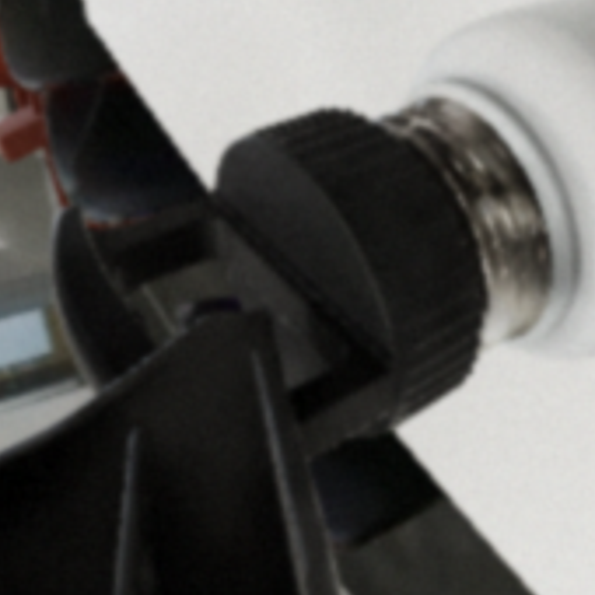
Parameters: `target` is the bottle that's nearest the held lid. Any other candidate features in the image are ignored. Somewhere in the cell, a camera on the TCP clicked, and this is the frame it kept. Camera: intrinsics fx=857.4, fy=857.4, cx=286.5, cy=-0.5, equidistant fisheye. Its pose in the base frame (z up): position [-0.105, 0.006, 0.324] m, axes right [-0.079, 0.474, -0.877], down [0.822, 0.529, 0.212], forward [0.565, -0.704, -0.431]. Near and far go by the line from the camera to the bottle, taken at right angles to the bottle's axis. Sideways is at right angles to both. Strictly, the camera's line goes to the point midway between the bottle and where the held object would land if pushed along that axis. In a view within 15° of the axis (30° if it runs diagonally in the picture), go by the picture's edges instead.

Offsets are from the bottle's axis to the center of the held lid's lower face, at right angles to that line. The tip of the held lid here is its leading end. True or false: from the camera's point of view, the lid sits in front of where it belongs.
True
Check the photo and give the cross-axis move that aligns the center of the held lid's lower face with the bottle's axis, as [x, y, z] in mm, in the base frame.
[4.3, -2.0, 0.0]
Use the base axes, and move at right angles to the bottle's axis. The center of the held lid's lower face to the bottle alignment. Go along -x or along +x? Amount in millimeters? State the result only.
4 mm +x
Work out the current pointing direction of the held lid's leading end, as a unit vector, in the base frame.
[0.01, -0.07, -1.00]
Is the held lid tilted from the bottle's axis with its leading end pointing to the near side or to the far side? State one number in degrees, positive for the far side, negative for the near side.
+3
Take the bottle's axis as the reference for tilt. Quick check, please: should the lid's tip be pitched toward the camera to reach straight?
Yes
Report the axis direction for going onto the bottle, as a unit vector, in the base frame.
[0.00, 0.00, -1.00]
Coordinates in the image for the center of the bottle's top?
[407, 244]
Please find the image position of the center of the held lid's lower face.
[375, 255]
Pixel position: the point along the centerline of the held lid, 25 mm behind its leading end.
[277, 300]
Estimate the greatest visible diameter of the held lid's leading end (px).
311
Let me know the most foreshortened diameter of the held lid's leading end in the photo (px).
153
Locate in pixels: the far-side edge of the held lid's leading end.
[315, 279]
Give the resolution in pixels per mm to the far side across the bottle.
2.1
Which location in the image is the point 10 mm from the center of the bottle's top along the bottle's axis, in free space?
[370, 259]
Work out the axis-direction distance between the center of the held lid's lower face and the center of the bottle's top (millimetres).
11
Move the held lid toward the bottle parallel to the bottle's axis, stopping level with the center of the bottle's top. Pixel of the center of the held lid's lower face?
[415, 238]
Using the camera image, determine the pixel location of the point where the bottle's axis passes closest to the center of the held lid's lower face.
[368, 260]
